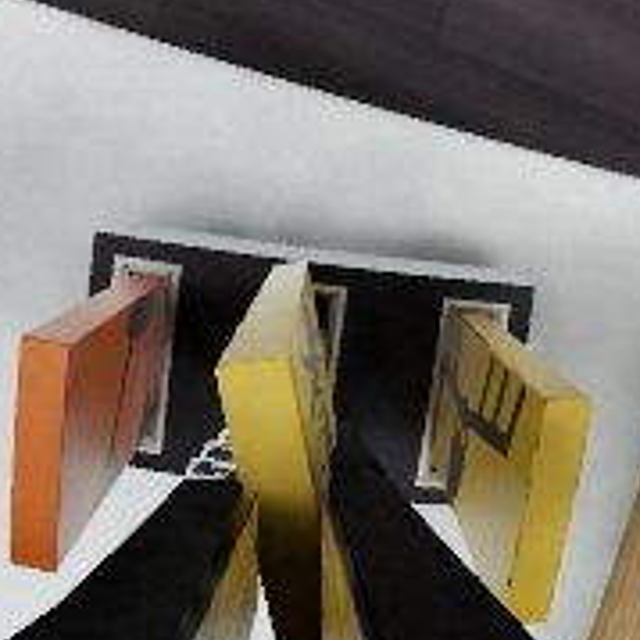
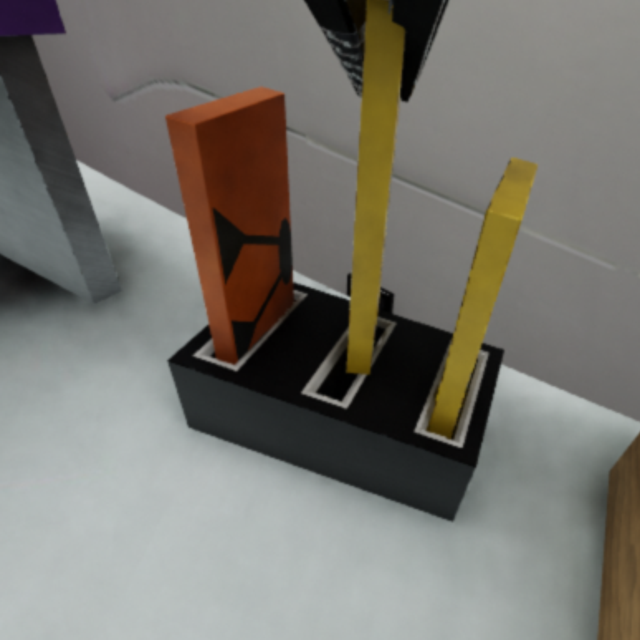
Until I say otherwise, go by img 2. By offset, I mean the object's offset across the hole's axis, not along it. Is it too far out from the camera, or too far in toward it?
Too far out from the camera, 7.6 mm.
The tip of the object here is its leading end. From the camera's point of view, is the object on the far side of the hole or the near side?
The far side
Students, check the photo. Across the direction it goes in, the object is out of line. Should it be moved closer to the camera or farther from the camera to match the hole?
Closer
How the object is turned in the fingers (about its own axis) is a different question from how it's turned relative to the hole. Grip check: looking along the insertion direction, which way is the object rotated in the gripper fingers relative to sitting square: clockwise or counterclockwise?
Counterclockwise
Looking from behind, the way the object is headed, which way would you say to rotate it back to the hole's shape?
Clockwise.
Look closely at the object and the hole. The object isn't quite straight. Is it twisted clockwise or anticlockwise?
anticlockwise
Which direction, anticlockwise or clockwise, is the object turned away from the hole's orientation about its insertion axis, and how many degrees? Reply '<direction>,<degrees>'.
anticlockwise,17
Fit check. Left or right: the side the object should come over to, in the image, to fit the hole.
Left
